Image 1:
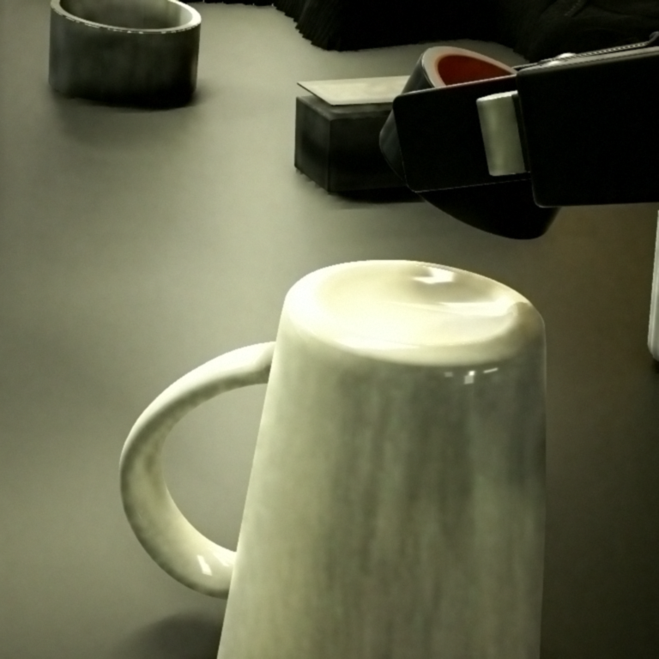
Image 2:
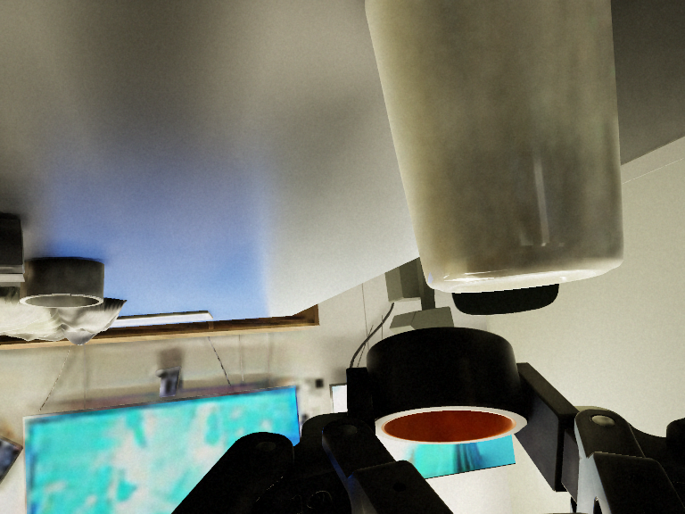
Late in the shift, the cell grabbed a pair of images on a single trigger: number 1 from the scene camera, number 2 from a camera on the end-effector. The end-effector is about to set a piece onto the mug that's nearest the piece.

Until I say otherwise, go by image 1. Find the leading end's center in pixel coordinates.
x=464, y=180
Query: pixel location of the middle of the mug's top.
x=415, y=300
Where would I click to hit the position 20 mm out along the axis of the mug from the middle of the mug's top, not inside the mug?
x=424, y=218
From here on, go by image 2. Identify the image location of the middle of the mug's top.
x=520, y=282
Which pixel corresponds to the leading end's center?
x=437, y=355
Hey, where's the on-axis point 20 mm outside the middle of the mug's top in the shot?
x=529, y=345
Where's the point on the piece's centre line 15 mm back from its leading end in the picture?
x=442, y=401
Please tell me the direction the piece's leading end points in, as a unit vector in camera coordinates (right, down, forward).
[0.01, -0.84, 0.54]
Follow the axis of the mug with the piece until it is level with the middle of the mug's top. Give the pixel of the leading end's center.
x=430, y=291
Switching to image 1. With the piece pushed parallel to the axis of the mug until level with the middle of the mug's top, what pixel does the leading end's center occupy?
x=454, y=262
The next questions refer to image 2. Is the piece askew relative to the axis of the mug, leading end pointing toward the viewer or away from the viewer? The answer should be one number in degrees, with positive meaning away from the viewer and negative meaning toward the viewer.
23.1
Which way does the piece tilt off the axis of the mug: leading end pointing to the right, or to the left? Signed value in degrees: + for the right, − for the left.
-0.9
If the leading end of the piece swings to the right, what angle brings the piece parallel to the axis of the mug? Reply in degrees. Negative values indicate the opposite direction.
0.9
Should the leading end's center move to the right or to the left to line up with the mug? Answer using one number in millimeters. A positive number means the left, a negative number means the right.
-28.6
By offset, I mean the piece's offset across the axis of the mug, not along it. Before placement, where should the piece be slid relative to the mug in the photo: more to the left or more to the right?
It should be slid more to the right.
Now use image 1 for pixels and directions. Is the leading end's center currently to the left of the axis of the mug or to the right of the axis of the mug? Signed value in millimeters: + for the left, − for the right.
-8.1
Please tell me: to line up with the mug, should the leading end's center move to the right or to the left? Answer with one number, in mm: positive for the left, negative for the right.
8.1
